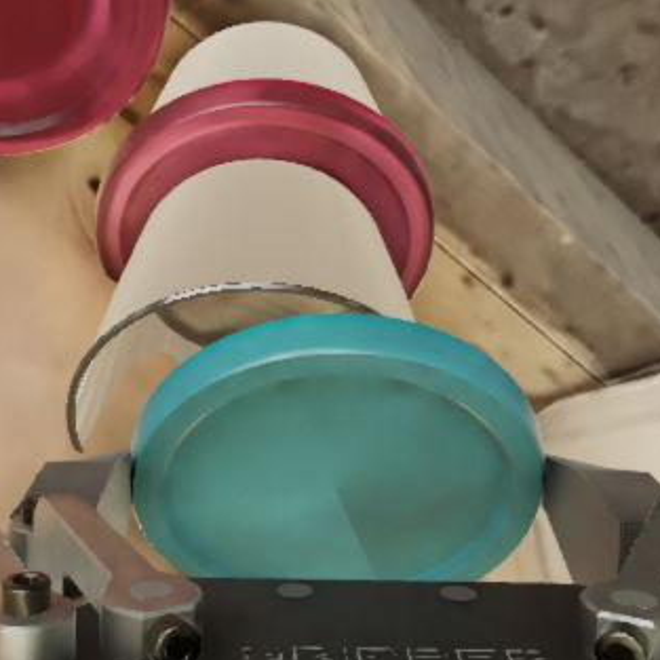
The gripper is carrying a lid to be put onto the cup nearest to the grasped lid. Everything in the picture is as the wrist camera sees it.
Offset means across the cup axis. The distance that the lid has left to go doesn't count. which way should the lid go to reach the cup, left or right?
left
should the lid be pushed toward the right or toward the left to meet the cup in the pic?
toward the left
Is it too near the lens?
No
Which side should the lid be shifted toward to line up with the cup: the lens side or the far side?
the lens side
